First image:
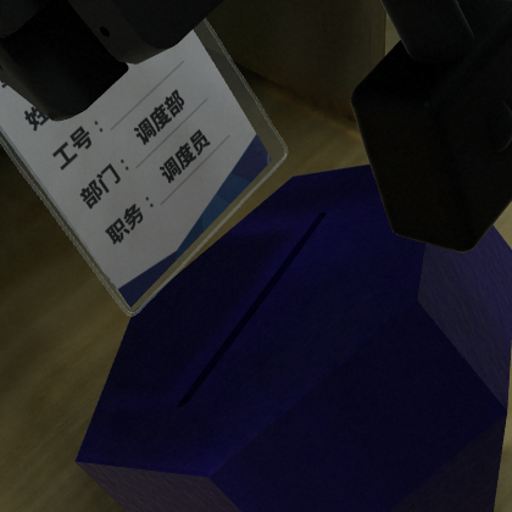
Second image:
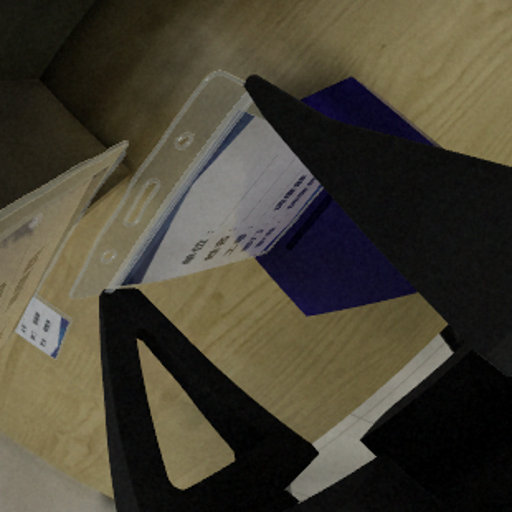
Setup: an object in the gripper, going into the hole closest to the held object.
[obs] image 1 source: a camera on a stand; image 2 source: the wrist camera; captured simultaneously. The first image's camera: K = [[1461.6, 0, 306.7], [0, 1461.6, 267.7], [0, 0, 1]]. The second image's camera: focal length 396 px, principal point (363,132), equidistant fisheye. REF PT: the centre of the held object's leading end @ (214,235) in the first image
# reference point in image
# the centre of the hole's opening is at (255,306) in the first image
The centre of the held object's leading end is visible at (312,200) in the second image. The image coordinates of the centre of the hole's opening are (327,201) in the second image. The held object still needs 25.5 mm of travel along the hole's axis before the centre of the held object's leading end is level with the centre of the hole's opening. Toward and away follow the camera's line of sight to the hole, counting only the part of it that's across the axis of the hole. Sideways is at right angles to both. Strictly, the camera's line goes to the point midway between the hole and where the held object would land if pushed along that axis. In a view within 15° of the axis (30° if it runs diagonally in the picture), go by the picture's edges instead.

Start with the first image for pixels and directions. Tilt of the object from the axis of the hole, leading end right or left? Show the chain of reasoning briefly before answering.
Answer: Leading end at (214,235)
50 mm back along its center line: (120,94)
If it were straight, that would be at (102,107)
The difference has a component of 22.1 px right
At about 3.65 px/mm, that's 22.1 / 3.65 = 6.1 mm
Its back end leans asin(6.1 / 50) = 7° that way, so its leading end points left
So: Left
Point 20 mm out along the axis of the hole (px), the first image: (213,258)
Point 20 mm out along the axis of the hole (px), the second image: (309,202)
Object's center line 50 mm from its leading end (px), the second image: (264,201)
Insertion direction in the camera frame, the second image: [0.35, 0.12, 0.93]
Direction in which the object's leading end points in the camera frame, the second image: [0.24, 0.15, 0.96]
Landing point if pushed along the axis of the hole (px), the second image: (334,198)
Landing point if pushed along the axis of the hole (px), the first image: (267,295)
